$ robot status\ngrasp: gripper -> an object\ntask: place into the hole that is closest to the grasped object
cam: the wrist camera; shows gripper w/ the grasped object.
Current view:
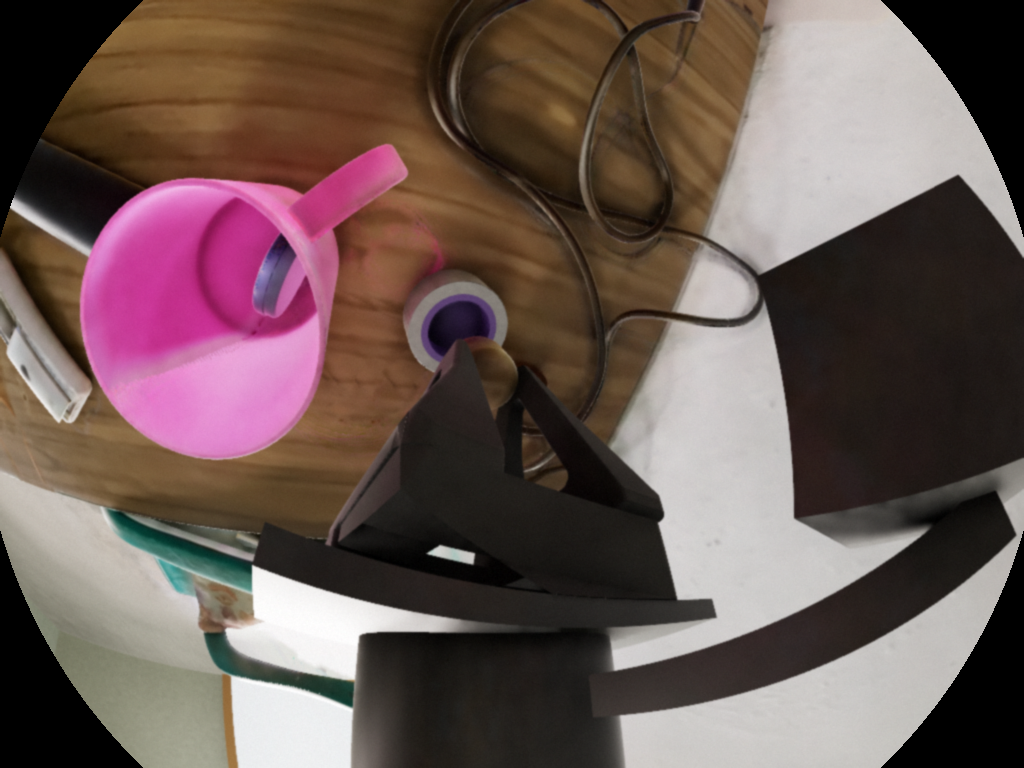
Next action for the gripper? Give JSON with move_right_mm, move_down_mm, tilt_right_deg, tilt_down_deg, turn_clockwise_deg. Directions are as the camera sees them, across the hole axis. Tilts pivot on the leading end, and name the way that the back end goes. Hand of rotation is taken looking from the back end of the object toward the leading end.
{"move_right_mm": 1.8, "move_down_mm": -1.9, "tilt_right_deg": 3, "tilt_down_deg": 12, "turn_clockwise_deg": 0}
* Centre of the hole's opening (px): [459, 330]
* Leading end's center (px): [474, 366]
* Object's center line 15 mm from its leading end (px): [483, 377]
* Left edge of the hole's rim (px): [427, 336]
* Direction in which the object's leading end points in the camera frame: [-0.30, -0.33, 0.90]
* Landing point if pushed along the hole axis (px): [456, 335]
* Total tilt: 12 degrees
